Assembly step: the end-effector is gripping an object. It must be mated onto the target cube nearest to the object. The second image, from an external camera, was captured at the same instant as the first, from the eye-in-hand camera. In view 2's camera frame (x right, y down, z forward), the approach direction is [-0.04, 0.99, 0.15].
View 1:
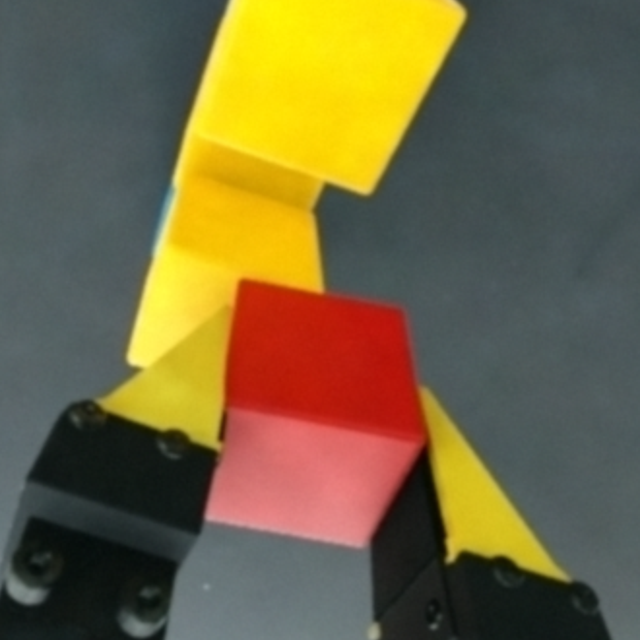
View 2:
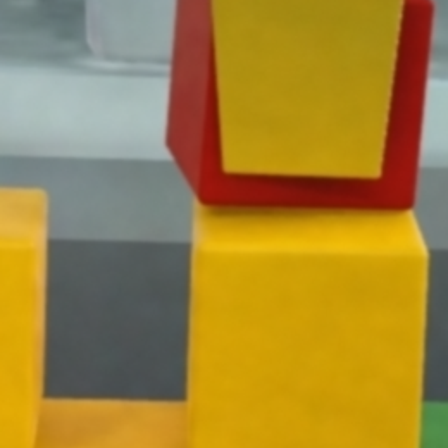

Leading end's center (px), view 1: (302, 350)
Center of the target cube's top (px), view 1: (221, 330)
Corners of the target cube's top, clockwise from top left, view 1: (165, 243), (327, 293), (267, 403), (125, 364)
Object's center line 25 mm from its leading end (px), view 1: (300, 457)
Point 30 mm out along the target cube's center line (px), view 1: (210, 456)
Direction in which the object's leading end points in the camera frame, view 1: [0.09, -0.62, 0.78]
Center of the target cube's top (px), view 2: (307, 218)
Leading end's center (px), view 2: (286, 179)
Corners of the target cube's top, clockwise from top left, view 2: (193, 189), (409, 195), (430, 249), (195, 243)
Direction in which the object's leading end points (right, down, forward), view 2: [-0.09, 0.98, 0.20]
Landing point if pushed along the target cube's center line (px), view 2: (285, 191)
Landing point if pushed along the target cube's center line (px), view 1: (302, 344)
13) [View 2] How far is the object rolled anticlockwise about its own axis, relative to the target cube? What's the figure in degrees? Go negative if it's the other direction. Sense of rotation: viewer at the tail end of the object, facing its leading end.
+9
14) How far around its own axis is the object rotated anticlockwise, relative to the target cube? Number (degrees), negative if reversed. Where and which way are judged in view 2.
+9
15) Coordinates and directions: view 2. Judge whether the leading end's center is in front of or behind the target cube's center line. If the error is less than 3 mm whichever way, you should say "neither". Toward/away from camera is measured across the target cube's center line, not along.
Behind
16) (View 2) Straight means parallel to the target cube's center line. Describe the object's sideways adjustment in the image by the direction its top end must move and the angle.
Left, 3°
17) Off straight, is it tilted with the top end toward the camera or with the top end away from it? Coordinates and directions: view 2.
Top toward
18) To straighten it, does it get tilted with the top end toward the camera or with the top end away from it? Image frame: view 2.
Top away
